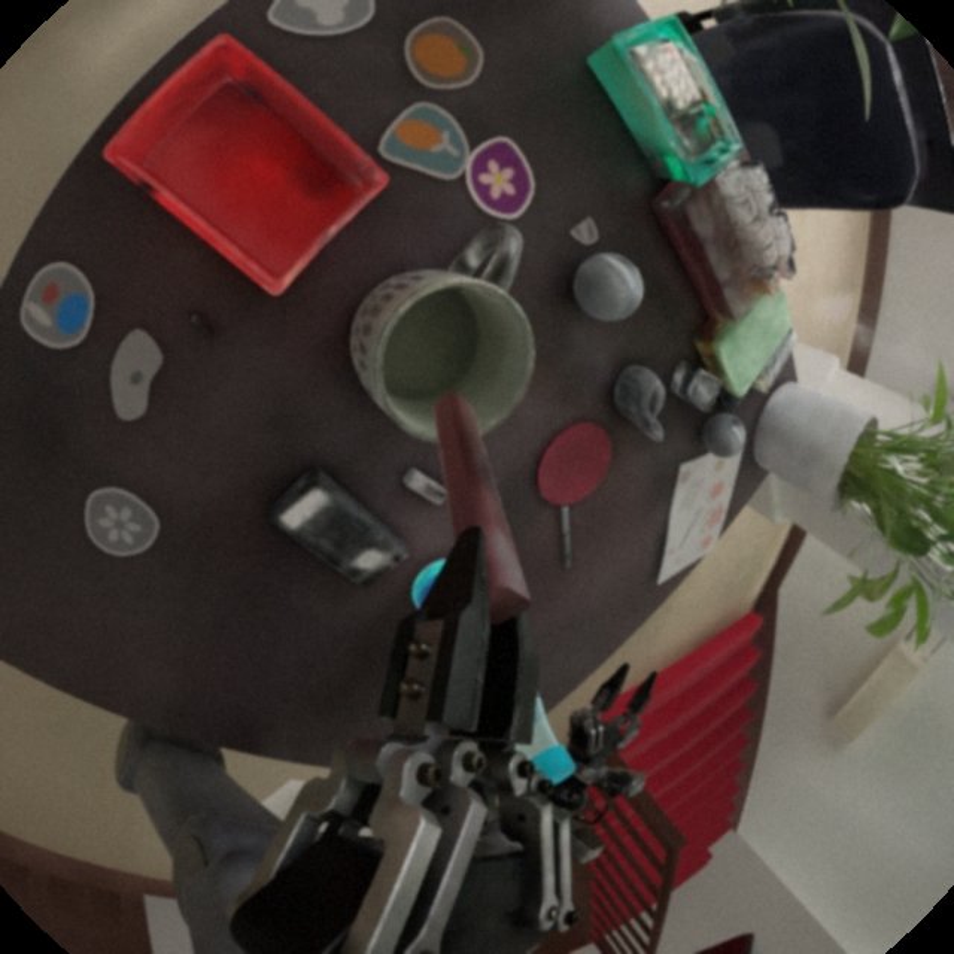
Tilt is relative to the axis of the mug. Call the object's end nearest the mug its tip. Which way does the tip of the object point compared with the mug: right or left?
Right

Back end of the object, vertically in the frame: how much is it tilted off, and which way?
8°, down

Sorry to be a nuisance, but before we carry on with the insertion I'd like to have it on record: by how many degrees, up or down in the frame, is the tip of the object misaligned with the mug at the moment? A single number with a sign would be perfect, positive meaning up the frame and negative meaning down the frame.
+8°

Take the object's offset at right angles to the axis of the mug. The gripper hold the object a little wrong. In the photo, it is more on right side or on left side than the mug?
Left side

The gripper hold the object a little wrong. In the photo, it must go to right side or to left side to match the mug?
Right side

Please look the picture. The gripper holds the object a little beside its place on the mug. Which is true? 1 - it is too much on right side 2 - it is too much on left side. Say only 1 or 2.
2

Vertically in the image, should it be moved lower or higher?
Higher
